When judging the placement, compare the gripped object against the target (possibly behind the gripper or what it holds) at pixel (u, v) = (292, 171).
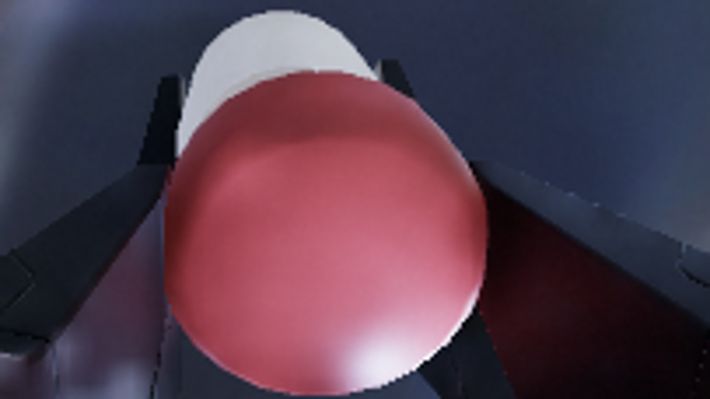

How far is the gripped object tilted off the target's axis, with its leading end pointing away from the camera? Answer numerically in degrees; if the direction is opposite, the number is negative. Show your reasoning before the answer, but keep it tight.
If it were straight, the gripped object would be seen about 20° from end-on
It's seen about 26° from end-on
Its rear end leans 26 - 20 = 6° away from the camera, so its leading end points towards the camera
Answer: -6
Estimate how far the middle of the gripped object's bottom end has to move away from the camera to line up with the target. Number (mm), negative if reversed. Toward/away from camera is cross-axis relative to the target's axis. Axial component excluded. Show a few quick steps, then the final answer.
Leading end at (315, 214), target at (292, 171)
Gap along the axis ≈ 16.8 mm
Pushed straight on, it lands at (307, 179)
Its miss has a component of 10.9 px away from the camera
Scale that way ≈ 5.98 px/mm
Offset = 10.9 / 5.98 = 1.8 mm
Answer: -1.8
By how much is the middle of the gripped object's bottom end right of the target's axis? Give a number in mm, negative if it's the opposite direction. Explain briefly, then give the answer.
Leading end at (315, 214), target at (292, 171)
Gap along the axis ≈ 16.8 mm
Pushed straight on, it lands at (307, 179)
Its miss has a component of 13.5 px right
Scale that way ≈ 6.22 px/mm
Offset = 13.5 / 6.22 = 2.2 mm
Answer: 2.2
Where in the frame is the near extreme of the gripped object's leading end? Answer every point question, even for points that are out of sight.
(288, 72)
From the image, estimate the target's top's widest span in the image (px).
213
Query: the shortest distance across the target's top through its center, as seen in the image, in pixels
200
